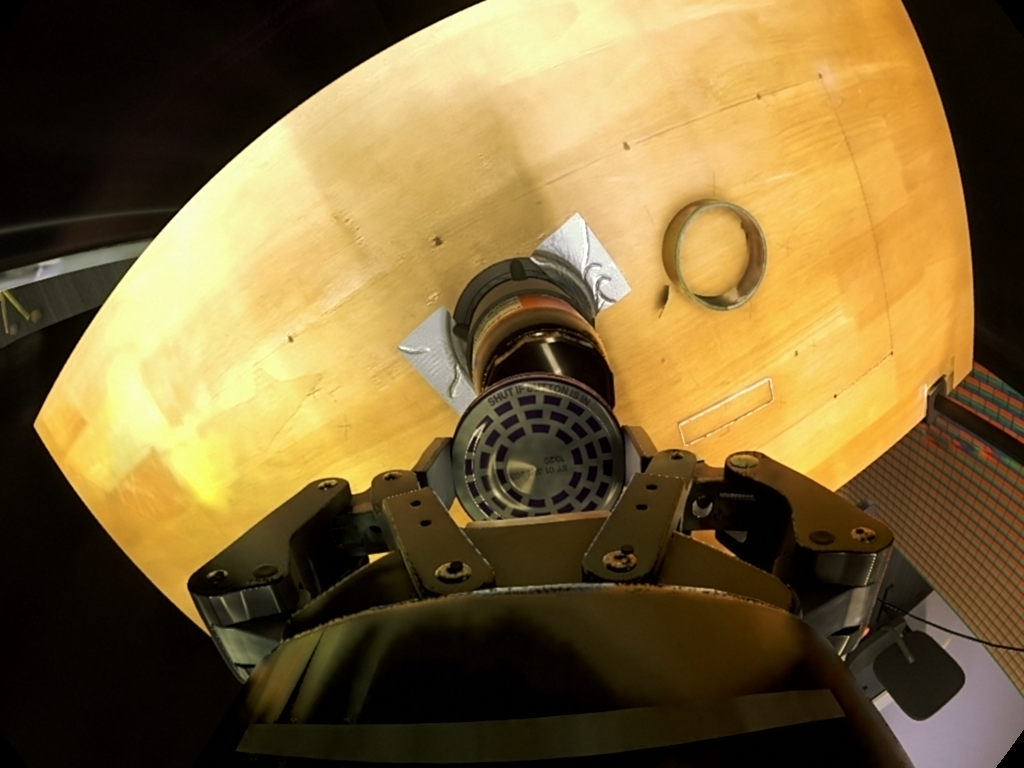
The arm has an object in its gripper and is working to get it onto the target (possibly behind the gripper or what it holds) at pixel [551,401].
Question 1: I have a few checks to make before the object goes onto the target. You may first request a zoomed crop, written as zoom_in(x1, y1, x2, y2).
zoom_in(310, 240, 670, 600)
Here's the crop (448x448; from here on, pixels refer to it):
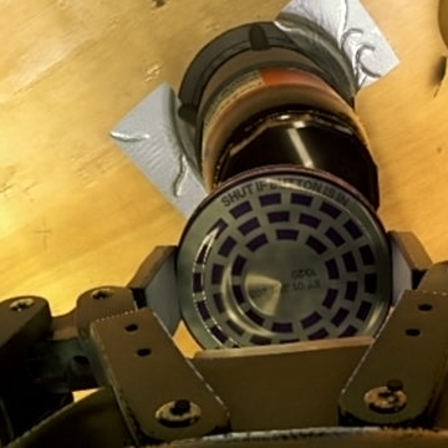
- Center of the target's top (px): [300, 200]
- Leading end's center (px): [284, 275]
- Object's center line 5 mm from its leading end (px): [284, 280]
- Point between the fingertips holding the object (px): [284, 264]
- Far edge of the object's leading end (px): [311, 369]
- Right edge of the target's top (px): [379, 176]
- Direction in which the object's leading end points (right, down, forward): [0.05, -0.12, 0.99]
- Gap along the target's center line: 36.2 mm
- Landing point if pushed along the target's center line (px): [272, 221]
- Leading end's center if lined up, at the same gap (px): [319, 250]
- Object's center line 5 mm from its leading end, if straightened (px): [286, 284]
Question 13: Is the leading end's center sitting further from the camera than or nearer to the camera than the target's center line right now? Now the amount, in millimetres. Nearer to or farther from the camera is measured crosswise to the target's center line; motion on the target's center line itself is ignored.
Further, 4.9 mm
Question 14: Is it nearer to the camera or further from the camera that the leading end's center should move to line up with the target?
Nearer
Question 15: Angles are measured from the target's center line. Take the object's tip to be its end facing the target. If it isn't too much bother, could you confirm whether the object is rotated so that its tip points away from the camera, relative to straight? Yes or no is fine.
Yes
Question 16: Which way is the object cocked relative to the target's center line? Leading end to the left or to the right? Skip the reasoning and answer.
Right
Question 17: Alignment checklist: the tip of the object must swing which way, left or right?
left
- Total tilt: 16°
